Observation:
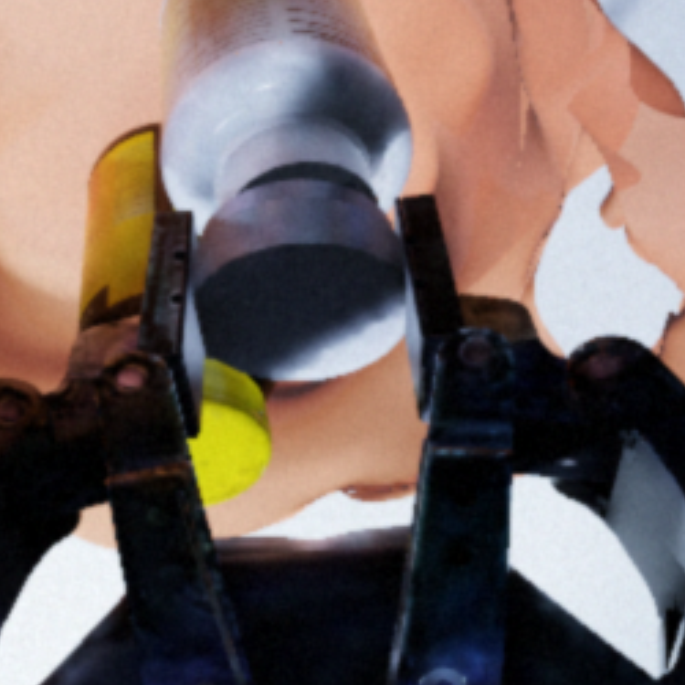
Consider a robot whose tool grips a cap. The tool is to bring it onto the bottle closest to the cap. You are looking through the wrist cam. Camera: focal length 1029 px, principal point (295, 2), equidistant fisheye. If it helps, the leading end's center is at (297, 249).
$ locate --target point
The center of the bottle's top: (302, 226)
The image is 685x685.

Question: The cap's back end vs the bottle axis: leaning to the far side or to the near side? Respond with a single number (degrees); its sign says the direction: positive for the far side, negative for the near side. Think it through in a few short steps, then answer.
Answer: If it were straight, the cap would be seen about 40° from end-on
It's seen about 48° from end-on
Its back end leans 48 - 40 = 8° to the far side, so its leading end points to the near side
Final answer: 8
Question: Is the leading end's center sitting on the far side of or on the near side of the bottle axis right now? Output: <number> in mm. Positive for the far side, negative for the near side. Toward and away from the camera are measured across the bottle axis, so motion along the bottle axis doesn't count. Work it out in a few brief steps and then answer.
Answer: Leading end at (297, 249), bottle at (302, 226)
Gap along the axis ≈ 14.0 mm
Pushed straight on, it lands at (288, 205)
Its miss has a component of 24.0 px to the near side
Scale that way ≈ 3.92 px/mm
Offset = 24.0 / 3.92 = 6.1 mm
Final answer: -6.1
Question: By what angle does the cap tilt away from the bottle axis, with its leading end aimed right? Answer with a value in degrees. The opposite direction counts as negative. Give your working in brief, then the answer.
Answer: Leading end at (297, 249)
10 mm back along its center line: (300, 290)
If it were straight, that would be at (304, 284)
The difference has a component of 5.4 px left
At about 5.6 px/mm, that's 5.4 / 5.6 = 1.0 mm
Its back end leans asin(1.0 / 10) = 6° that way, so its leading end points right
Final answer: 6
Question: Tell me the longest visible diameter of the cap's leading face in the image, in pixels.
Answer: 196 px
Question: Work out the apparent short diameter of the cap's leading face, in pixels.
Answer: 130 px
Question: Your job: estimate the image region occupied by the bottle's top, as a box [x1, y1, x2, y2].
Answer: [222, 161, 381, 286]
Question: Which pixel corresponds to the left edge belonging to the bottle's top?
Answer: (223, 242)
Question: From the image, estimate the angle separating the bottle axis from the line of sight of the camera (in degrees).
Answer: 39°
